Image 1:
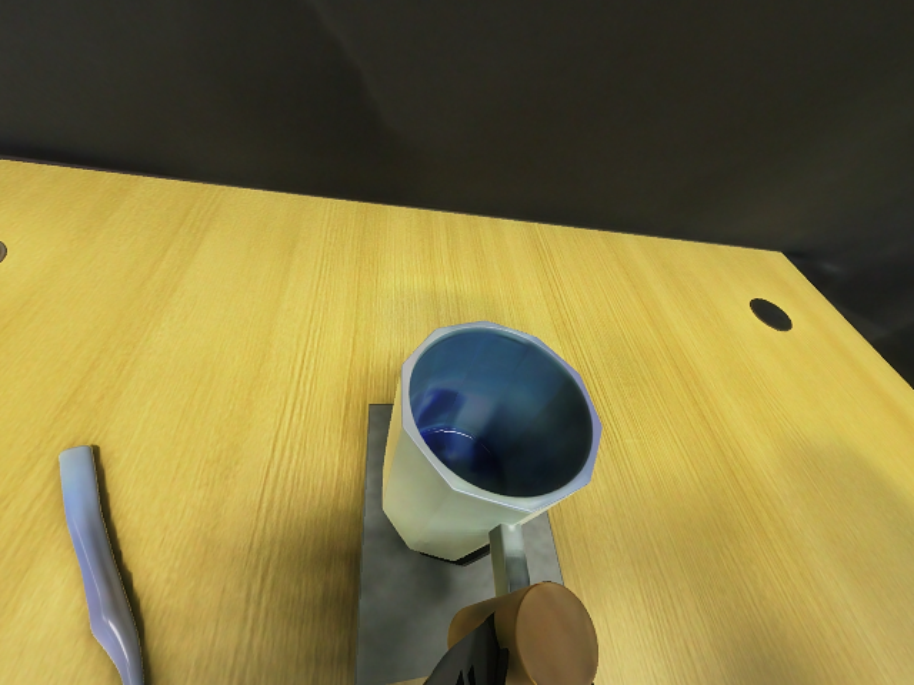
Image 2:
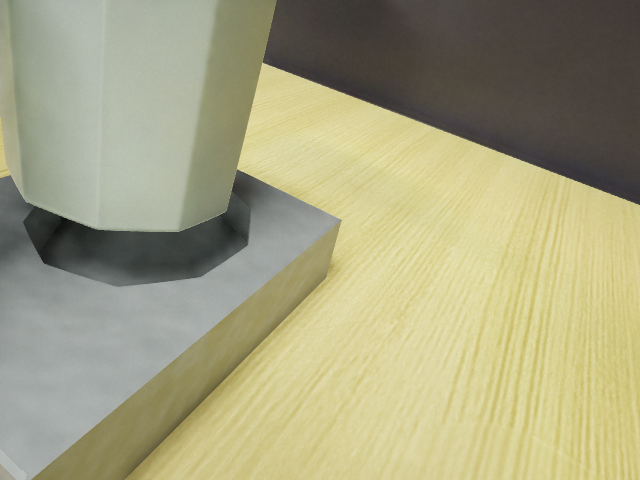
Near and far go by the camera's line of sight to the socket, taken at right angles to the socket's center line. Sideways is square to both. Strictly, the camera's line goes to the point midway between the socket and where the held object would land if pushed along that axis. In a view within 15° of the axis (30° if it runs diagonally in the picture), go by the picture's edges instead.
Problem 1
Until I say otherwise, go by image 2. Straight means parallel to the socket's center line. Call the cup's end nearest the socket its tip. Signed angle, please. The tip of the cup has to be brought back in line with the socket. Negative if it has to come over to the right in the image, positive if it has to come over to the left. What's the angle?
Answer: -7°
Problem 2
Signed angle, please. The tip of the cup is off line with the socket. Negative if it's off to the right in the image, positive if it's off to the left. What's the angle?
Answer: 7°
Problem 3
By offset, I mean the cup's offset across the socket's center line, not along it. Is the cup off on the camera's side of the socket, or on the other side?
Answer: the other side
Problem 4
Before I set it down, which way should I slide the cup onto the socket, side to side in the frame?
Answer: Right
